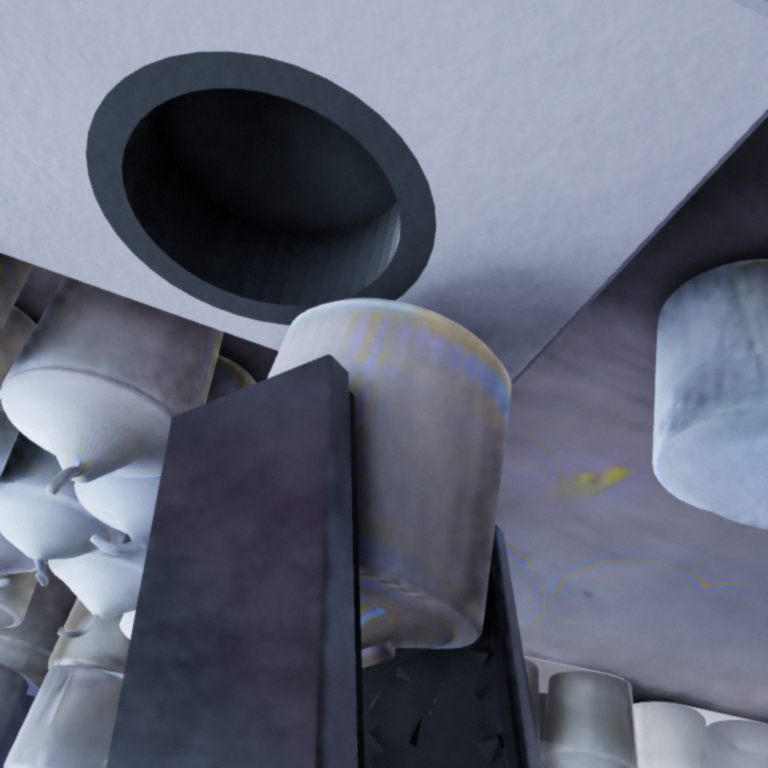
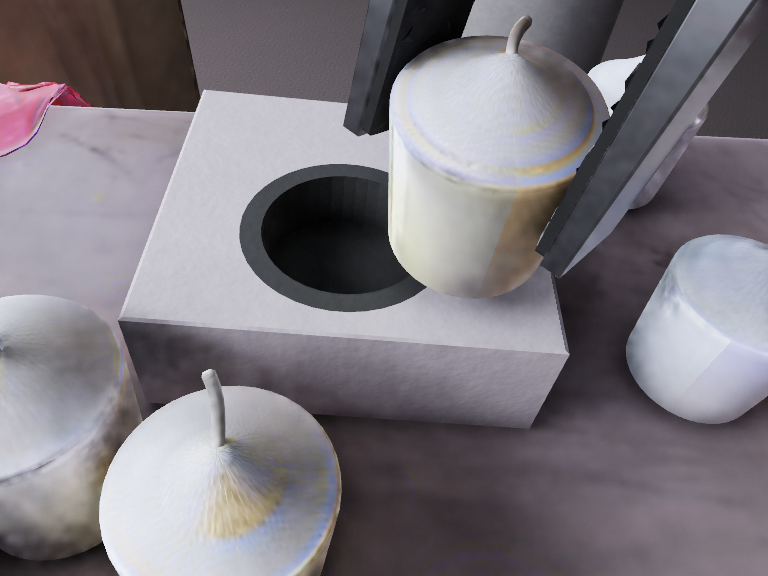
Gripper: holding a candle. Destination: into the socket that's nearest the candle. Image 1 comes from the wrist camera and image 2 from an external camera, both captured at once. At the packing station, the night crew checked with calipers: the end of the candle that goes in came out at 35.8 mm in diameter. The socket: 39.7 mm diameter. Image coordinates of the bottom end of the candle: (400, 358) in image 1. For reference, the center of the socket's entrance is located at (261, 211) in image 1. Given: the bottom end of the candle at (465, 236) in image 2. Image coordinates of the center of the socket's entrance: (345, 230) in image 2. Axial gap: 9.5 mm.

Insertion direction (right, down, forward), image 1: [0.16, -0.80, 0.58]
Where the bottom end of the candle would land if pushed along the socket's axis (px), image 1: (409, 310)
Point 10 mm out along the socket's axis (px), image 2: (348, 198)
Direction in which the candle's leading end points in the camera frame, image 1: [0.26, -0.85, 0.46]
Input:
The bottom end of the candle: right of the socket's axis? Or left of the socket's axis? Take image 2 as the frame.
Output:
Right
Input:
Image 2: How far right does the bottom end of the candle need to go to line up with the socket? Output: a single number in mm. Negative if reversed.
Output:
-27
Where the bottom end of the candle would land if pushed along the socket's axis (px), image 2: (457, 266)
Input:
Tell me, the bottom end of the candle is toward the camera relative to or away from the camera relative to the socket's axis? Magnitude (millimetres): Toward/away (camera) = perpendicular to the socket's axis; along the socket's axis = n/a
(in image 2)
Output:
6 mm toward
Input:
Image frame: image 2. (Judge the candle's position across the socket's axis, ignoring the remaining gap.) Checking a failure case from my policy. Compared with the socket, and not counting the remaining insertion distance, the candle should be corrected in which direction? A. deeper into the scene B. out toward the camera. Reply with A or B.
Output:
A
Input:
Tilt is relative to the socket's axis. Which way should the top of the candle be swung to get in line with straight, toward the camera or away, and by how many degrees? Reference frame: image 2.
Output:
Away from the camera, 9°
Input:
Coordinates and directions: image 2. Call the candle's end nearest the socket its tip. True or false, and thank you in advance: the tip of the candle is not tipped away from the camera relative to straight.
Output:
False
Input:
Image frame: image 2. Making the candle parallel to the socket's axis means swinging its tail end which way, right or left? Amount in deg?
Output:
2° right
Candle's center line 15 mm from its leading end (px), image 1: (374, 447)
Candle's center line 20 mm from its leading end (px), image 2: (480, 175)
